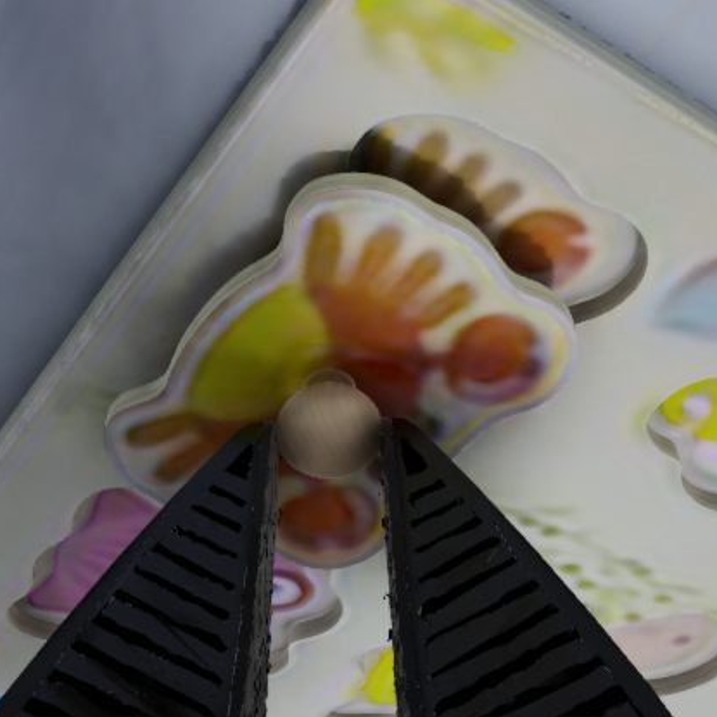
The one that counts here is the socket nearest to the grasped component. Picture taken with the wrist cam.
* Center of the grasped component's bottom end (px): (338, 383)
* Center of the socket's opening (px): (410, 314)
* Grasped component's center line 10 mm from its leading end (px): (339, 435)
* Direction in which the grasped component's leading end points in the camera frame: [-0.02, -0.53, 0.85]
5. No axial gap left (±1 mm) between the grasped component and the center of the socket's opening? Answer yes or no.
No
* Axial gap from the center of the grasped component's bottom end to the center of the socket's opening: 8.1 mm
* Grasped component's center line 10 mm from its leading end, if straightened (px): (338, 443)
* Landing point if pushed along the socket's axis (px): (338, 339)
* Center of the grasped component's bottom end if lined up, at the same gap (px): (413, 358)
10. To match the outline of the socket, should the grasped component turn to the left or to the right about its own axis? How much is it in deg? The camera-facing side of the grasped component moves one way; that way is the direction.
Left, 3°
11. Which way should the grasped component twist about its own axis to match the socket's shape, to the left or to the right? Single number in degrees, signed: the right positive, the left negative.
-3
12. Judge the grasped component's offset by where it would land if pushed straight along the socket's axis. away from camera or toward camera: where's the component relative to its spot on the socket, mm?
away from camera, 4.3 mm
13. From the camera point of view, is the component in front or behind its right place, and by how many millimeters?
Behind, 4.3 mm
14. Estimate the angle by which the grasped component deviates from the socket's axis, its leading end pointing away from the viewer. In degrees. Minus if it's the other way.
8
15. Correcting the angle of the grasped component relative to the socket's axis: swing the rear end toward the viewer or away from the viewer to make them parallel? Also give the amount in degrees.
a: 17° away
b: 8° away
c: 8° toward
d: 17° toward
b
